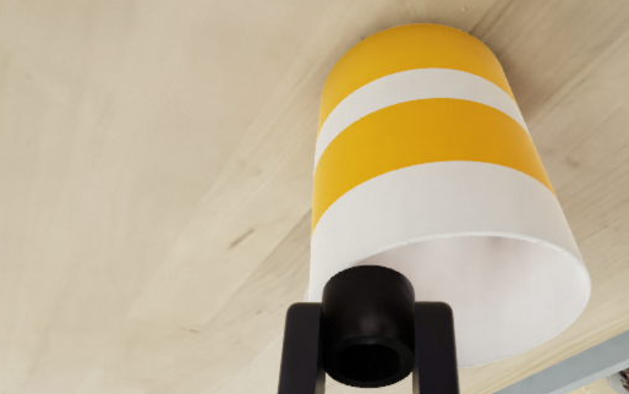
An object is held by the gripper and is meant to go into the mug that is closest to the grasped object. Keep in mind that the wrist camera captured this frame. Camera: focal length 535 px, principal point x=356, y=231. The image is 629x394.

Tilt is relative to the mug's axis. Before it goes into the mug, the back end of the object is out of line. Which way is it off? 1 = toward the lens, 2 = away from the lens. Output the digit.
1
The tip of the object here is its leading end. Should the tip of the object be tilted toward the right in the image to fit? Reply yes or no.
no
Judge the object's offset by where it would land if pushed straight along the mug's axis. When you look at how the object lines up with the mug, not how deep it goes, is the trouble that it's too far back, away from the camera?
No
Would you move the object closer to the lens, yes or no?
No
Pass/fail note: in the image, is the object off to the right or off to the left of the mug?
Off to the left
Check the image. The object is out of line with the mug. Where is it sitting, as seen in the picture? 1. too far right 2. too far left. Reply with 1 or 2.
2
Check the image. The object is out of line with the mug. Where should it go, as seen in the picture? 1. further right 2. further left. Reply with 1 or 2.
1
